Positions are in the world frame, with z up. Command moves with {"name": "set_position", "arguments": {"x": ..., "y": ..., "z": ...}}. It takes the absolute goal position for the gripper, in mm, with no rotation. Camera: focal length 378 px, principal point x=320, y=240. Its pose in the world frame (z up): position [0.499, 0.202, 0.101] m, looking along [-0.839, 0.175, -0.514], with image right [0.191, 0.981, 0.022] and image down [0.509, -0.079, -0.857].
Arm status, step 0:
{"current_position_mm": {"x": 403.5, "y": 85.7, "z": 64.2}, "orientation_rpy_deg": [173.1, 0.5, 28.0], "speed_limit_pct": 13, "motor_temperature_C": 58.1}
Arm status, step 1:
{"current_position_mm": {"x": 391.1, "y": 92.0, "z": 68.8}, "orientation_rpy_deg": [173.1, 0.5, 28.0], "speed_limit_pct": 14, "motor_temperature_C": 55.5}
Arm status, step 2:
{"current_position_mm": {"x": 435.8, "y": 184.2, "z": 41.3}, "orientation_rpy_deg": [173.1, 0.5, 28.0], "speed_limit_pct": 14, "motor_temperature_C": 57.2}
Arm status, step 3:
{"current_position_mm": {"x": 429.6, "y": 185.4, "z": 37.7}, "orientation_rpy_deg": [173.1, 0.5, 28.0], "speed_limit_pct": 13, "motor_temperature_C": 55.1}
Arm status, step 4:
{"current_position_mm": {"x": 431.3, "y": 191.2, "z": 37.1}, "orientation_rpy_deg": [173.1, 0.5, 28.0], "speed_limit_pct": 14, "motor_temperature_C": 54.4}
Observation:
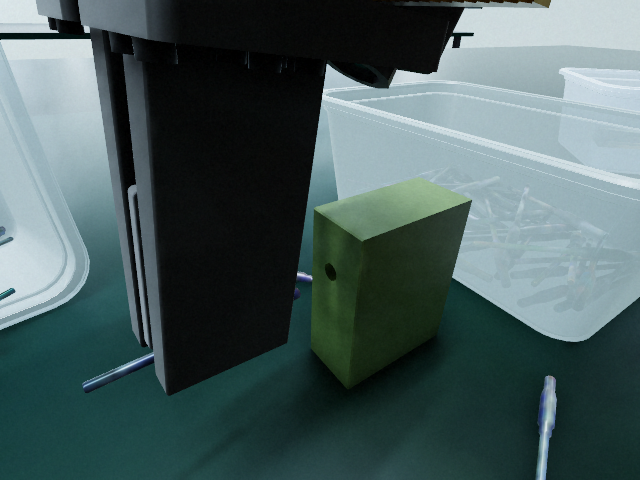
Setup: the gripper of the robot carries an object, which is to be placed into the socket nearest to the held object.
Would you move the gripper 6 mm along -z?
{"name": "set_position", "arguments": {"x": 431.3, "y": 191.2, "z": 31.1}}
